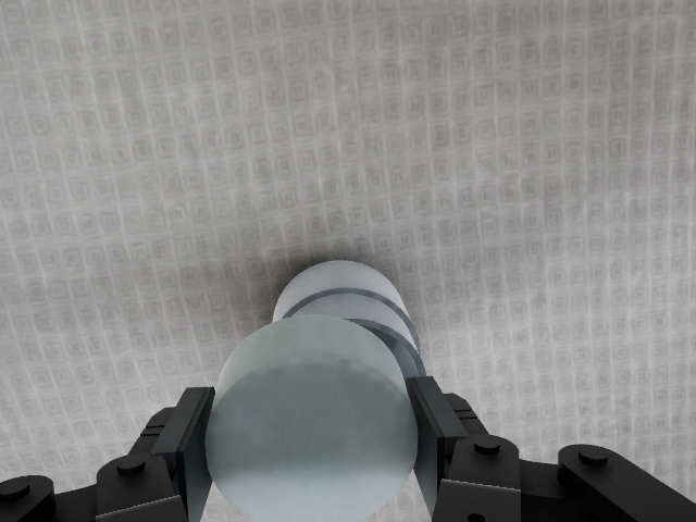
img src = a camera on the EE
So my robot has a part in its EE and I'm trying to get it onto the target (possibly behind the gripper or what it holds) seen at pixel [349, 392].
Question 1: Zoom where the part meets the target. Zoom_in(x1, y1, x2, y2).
zoom_in(110, 102, 530, 522)
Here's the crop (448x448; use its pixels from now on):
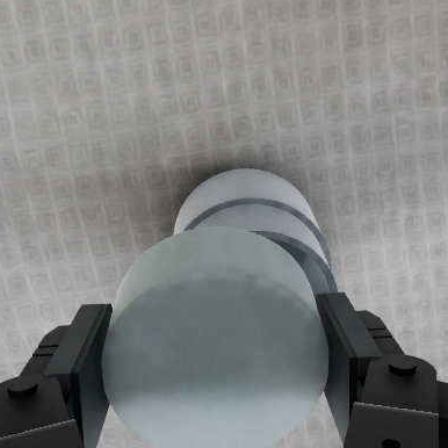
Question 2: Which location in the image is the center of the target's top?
(255, 309)
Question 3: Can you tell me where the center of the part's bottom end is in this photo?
(215, 315)
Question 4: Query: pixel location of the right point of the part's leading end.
(314, 307)
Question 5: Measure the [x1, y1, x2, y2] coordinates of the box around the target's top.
[171, 232, 337, 382]
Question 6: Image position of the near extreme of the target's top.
(250, 230)
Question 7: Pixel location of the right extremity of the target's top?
(339, 302)
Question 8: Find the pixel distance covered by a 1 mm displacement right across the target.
3.8
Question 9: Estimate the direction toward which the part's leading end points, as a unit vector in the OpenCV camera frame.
[-0.07, -0.35, 0.93]
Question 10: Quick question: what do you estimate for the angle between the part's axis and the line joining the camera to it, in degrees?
34°
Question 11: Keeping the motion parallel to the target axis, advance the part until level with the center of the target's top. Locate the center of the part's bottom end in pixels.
(215, 310)
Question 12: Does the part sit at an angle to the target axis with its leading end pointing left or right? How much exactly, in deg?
0°
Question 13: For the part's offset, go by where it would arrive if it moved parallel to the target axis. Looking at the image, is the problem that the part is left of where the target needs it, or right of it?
It's left of it.
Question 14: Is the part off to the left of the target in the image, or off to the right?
It's off to the left.
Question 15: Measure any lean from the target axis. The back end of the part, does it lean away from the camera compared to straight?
Yes
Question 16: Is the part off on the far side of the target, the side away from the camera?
No
